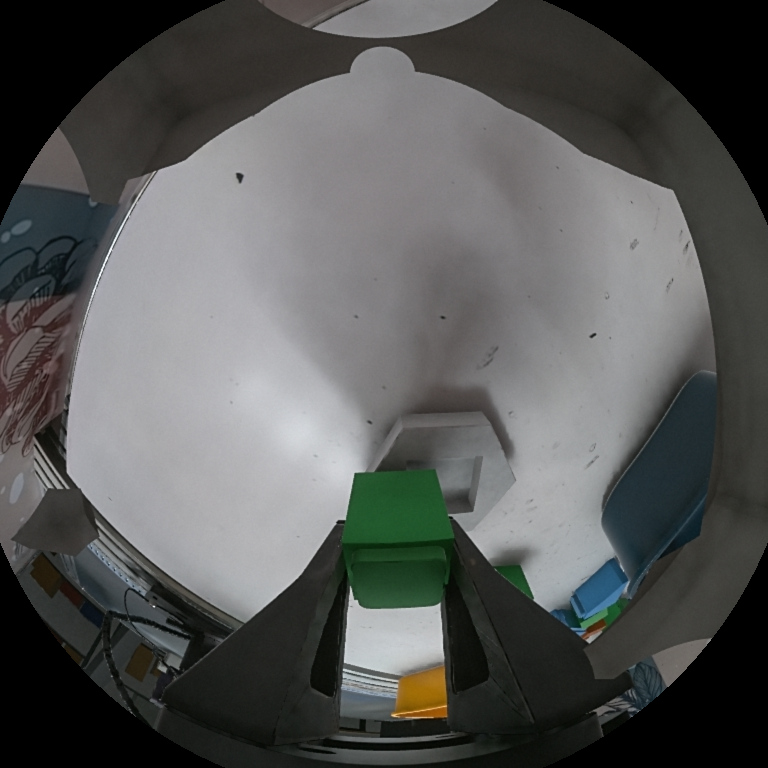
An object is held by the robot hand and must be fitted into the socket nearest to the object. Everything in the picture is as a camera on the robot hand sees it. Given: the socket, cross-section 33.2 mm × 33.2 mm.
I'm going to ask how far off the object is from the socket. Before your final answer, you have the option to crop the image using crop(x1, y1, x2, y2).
crop(290, 400, 550, 660)
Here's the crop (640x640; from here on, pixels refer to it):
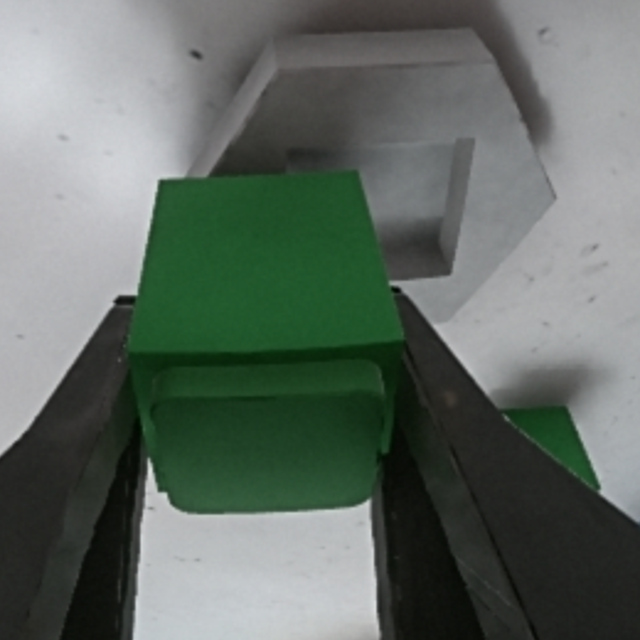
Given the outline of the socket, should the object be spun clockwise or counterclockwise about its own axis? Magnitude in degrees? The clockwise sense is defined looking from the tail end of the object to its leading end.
clockwise, 1 deg
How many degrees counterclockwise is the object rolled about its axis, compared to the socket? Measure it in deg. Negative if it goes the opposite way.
1
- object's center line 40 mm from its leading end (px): (269, 442)
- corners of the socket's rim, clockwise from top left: (286, 148), (475, 137), (451, 275), (284, 288)
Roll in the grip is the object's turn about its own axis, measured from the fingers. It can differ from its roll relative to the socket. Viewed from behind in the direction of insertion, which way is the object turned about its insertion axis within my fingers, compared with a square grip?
Anticlockwise
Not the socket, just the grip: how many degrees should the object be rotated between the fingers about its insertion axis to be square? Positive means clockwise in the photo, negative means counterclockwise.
2°
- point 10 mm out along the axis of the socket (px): (386, 255)
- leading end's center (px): (261, 252)
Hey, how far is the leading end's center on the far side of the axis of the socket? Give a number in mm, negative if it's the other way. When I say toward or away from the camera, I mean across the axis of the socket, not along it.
-4.7
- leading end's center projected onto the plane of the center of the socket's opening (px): (260, 219)
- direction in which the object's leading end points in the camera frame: [0.01, -0.26, 0.97]
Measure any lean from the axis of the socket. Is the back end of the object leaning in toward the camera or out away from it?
toward
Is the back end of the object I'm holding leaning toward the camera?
Yes.
